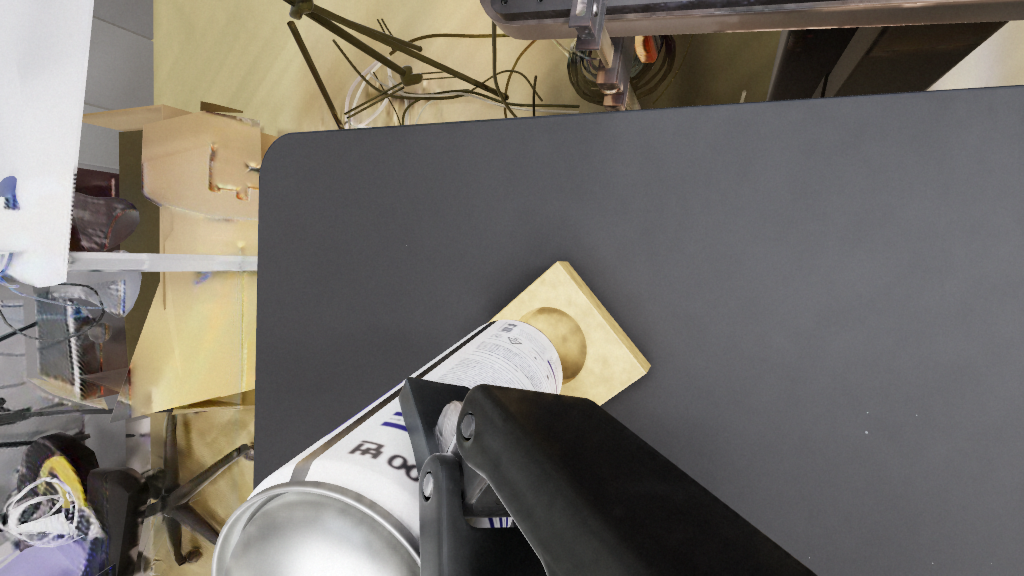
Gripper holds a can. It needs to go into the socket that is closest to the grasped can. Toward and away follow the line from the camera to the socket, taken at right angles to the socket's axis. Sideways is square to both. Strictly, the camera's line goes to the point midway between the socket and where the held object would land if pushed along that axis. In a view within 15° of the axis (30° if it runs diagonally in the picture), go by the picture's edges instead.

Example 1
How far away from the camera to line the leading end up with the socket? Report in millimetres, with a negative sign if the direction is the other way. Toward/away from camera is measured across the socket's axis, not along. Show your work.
Leading end at (511, 369), socket at (547, 346)
Gap along the axis ≈ 91.4 mm
Pushed straight in, it lands at (560, 343)
Its miss has a component of 13.4 px nearer to the camera
Scale that way ≈ 1.22 px/mm
Offset = 13.4 / 1.22 = 11.0 mm
=> 11.0
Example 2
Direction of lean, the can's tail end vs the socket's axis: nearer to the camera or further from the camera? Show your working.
Leading end at (511, 369)
50 mm back along its center line: (485, 402)
If it were straight, that would be at (467, 392)
The difference has a component of 10.7 px nearer to the camera
At about 1.83 px/mm, that's 10.7 / 1.83 = 5.8 mm
Its tail end leans asin(5.8 / 50) = 7° that way, so its leading end points further from the camera
=> nearer
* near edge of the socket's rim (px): (581, 329)
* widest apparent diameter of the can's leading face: 103 px
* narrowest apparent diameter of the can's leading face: 95 px
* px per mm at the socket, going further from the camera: 1.2
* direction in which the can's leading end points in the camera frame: [0.24, -0.13, 0.96]
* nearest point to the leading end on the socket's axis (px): (494, 373)
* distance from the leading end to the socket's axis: 11.1 mm
